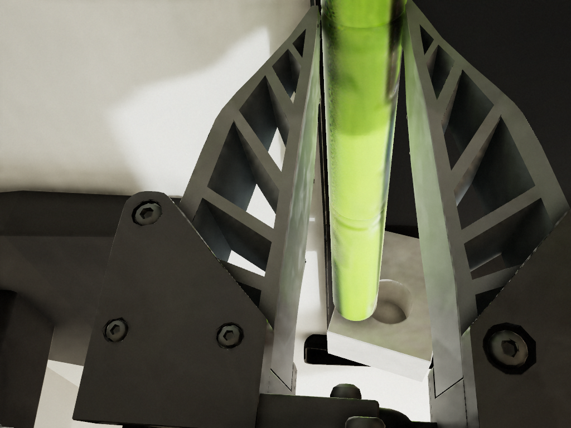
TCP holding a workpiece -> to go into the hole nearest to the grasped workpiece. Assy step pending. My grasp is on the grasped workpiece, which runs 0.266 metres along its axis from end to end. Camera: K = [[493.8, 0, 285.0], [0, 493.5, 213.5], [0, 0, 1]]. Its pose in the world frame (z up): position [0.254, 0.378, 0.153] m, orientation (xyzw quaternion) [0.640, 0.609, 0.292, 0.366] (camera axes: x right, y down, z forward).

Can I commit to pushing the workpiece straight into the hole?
Not yet. Tilt the workpiece's tail end 4 degrees closer to the camera, pivoting on its leading end. Shift the workpiece 13.9 mm right and 4.8 mm farther from the camera. Then guide it straight in.
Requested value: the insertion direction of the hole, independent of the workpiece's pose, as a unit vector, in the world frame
[1.00, 0.00, 0.00]
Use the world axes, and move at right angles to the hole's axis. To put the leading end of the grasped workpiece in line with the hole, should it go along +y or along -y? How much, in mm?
14.5 mm +y
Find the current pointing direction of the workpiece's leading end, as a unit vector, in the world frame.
[1.00, 0.01, 0.07]
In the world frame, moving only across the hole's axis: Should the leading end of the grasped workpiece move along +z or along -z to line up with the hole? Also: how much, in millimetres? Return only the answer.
2.8 mm -z
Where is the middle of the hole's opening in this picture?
[388, 301]
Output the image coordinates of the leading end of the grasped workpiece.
[355, 302]
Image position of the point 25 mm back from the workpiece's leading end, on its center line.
[356, 272]
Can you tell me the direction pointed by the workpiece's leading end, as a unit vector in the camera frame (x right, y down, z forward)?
[0.09, 0.63, 0.77]
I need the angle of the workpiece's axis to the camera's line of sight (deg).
29
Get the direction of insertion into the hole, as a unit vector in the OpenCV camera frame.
[0.09, 0.57, 0.82]
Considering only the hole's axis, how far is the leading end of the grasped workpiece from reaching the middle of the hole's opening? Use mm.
3.2 mm
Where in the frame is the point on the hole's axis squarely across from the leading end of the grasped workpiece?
[388, 297]
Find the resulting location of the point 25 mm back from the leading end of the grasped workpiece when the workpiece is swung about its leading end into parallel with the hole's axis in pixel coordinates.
[357, 276]
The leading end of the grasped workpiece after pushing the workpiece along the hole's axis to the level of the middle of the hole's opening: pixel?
[355, 305]
